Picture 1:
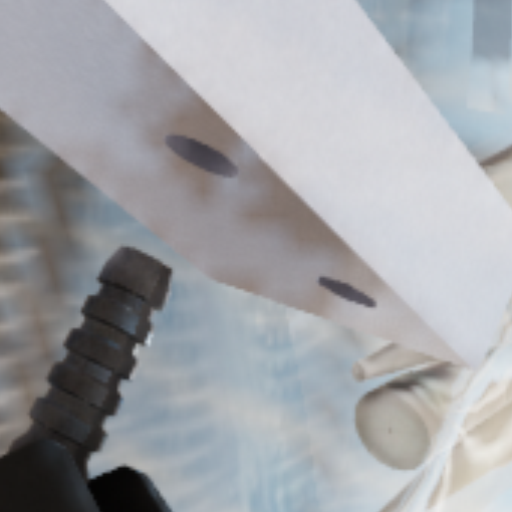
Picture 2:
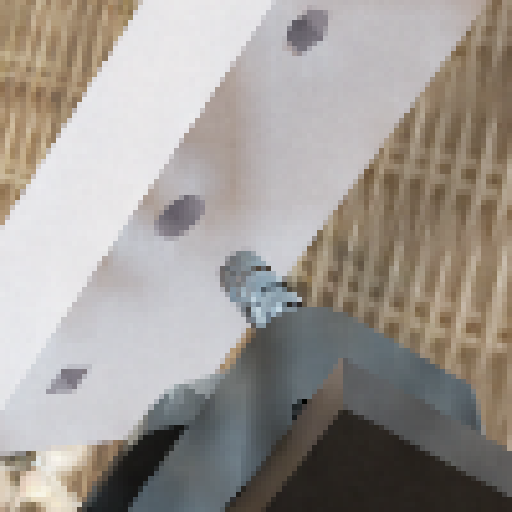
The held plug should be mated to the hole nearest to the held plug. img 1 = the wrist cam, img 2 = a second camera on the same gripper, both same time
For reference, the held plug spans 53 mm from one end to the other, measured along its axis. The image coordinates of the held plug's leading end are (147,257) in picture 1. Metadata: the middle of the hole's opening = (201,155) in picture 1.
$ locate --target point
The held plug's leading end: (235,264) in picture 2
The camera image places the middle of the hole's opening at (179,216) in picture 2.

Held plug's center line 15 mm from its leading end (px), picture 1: (95,367)
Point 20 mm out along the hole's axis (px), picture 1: (126,296)
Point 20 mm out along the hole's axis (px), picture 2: (243,293)
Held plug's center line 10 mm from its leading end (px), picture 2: (267,303)
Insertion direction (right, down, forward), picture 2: [-0.62, -0.66, 0.42]
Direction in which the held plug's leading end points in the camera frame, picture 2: [-0.60, -0.65, 0.47]
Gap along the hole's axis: 14.2 mm
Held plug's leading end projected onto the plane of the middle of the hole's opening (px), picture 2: (190,210)
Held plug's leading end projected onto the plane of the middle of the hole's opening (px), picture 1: (199,160)
